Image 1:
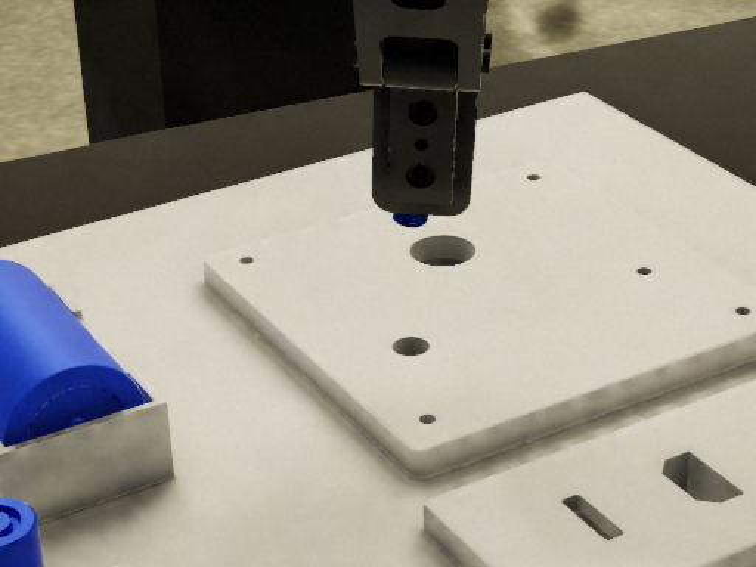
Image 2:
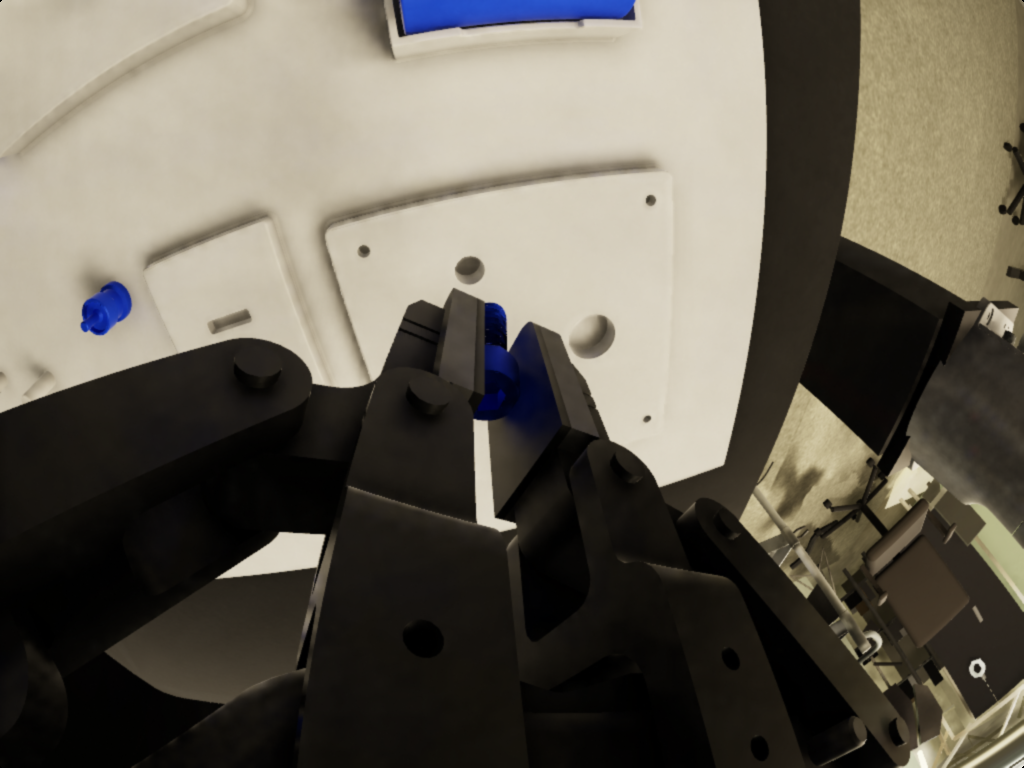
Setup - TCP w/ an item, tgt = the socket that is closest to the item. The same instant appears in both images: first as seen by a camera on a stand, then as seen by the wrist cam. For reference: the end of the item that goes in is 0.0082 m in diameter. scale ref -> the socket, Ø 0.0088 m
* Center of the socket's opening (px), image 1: (410, 346)
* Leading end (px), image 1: (409, 218)
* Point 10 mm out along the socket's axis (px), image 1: (410, 309)
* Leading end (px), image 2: (489, 317)
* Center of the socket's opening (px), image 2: (469, 270)
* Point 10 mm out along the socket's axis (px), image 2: (473, 281)
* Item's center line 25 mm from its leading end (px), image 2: (486, 385)
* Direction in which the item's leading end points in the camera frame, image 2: [-0.02, -0.63, 0.77]
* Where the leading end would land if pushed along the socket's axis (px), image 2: (471, 272)
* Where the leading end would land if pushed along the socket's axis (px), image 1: (412, 344)
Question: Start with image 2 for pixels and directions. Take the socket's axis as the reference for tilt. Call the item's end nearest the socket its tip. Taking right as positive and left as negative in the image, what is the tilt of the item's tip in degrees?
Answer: 12.0°
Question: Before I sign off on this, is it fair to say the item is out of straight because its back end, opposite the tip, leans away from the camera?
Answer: Yes
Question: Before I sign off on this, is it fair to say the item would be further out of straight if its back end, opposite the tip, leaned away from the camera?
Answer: Yes
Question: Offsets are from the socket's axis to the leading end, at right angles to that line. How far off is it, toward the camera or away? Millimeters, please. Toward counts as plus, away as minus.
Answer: -0.9 mm
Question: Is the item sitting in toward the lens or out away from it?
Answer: out
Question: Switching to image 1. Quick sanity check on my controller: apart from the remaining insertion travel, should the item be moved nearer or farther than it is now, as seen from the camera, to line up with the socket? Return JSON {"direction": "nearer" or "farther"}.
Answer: {"direction": "nearer"}
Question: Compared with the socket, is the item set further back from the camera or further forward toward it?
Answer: Further back
